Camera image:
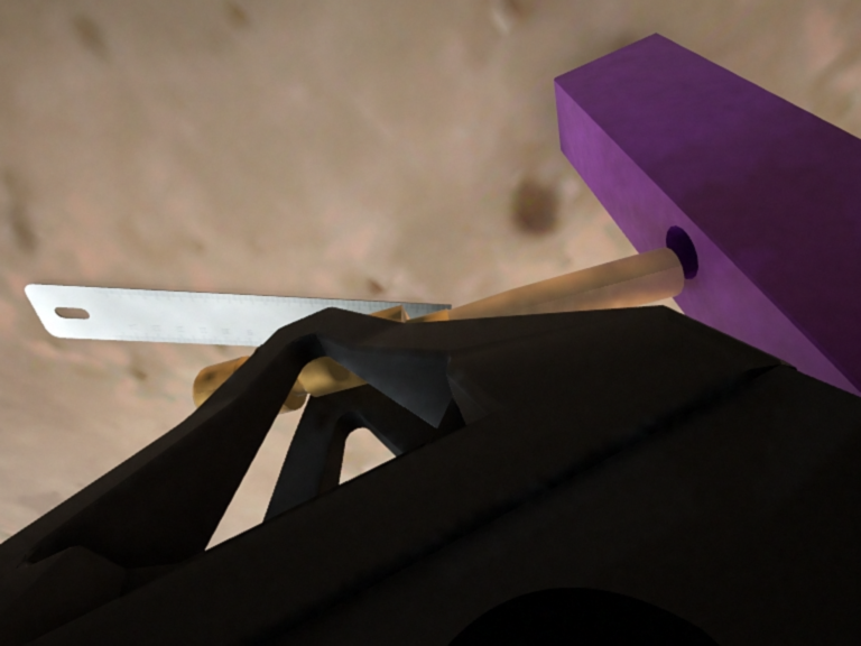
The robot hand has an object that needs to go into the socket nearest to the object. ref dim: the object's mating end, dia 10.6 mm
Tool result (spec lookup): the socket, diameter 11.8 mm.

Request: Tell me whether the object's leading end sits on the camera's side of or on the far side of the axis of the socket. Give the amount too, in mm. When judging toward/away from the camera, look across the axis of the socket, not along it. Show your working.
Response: Leading end at [668, 271], socket at [681, 252]
Gap along the axis ≈ 3.4 mm
Pushed straight in, it lands at [685, 266]
Its miss has a component of 0.7 px away from the camera
Scale that way ≈ 2.3 px/mm
Offset = 0.7 / 2.3 = 0.3 mm
=> 0.3 mm to the far side
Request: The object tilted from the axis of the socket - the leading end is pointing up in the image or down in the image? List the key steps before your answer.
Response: Leading end at [668, 271]
50 mm back along its center line: [442, 332]
If it were straight, that would be at [448, 344]
The difference has a component of 12.7 px up in the image
At about 4.32 px/mm, that's 12.7 / 4.32 = 2.9 mm
Its rear end leans asin(2.9 / 50) = 3° that way, so its leading end points down in the image
=> down
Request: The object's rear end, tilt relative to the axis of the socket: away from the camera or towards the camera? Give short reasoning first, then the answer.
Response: Leading end at [668, 271]
50 mm back along its center line: [442, 332]
If it were straight, that would be at [448, 344]
The difference has a component of 3.0 px towards the camera
At about 0.7 px/mm, that's 3.0 / 0.7 = 4.3 mm
Its rear end leans asin(4.3 / 50) = 5° that way, so its leading end points away from the camera
=> towards
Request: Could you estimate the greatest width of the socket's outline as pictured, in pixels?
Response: 56
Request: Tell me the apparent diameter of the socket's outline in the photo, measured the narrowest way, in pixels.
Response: 27
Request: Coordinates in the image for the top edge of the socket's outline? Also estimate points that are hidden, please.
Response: [671, 226]
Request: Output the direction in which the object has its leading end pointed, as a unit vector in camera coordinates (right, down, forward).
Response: [0.96, -0.26, -0.10]
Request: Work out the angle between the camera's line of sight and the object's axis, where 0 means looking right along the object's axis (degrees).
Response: 63
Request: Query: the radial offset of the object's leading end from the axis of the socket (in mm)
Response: 2.9
